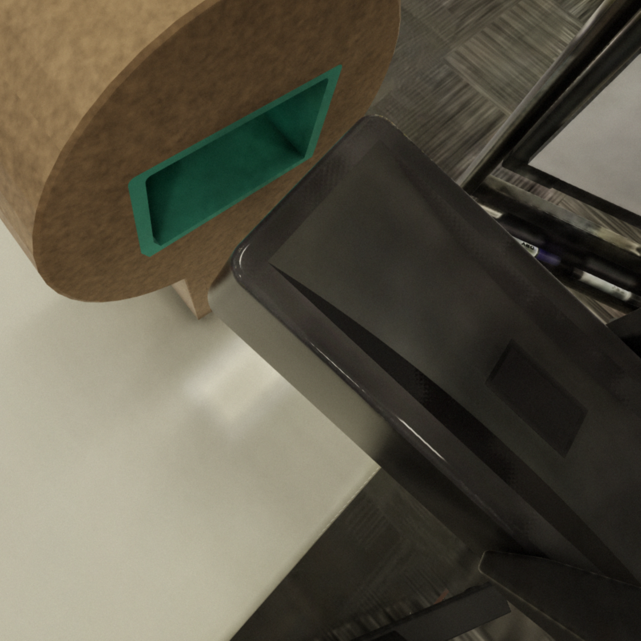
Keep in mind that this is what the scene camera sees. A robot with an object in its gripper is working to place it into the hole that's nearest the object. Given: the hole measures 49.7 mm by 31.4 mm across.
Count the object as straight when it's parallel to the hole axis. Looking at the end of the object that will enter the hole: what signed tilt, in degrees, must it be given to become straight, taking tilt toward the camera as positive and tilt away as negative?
-15°
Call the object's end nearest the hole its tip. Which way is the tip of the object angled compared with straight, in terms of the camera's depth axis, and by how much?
Toward the camera, 15°
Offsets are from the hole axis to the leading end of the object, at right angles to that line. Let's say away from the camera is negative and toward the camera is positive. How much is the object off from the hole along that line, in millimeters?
+8.4 mm
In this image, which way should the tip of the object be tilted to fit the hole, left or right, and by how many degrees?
Right, 6 degrees
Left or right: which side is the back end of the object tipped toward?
Right
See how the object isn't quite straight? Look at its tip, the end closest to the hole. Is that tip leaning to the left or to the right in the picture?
Left
